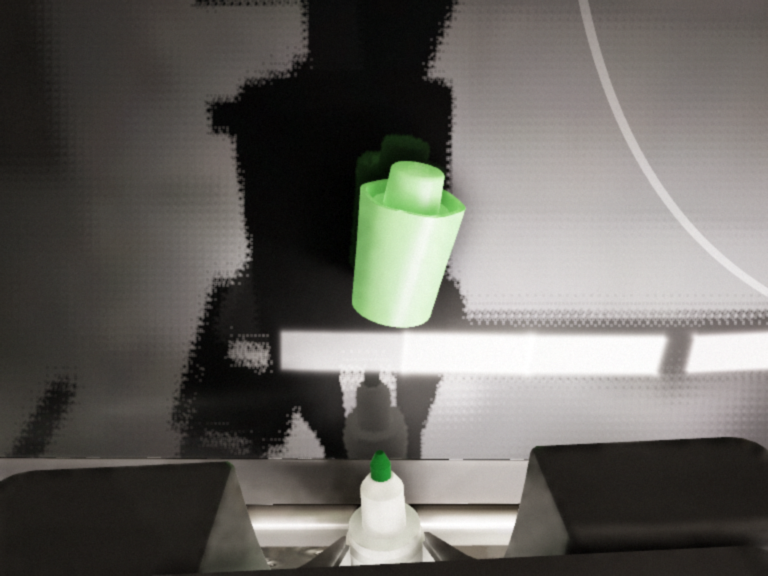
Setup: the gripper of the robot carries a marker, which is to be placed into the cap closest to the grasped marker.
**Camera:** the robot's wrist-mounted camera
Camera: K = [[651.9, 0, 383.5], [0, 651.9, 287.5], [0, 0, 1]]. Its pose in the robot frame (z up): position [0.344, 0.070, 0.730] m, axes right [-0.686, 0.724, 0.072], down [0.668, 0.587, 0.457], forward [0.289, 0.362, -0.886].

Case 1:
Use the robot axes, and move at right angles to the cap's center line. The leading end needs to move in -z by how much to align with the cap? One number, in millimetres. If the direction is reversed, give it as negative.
7

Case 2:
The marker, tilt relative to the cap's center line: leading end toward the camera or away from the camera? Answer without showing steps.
away

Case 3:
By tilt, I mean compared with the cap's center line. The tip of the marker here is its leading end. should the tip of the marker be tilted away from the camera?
no

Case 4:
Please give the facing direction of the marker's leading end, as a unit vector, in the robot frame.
[-0.69, -0.72, -0.07]

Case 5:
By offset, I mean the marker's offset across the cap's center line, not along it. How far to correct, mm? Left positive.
3 mm

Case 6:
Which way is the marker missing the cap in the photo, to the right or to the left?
It's missing it to the right.

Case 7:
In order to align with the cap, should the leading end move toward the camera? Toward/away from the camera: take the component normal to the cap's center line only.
no

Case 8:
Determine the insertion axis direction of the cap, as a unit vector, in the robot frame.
[-0.83, -0.56, 0.00]

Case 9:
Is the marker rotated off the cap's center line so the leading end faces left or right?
left

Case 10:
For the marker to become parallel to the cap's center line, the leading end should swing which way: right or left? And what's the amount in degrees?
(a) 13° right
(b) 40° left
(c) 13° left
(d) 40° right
a
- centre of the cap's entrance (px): (391, 306)
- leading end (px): (379, 452)
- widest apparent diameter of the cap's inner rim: 73 px
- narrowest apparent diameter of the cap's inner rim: 34 px
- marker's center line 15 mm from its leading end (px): (383, 508)
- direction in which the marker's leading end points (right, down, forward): [-0.05, -0.92, -0.39]
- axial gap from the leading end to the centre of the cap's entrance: 31 mm
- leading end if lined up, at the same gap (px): (367, 429)
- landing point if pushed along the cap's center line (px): (406, 326)
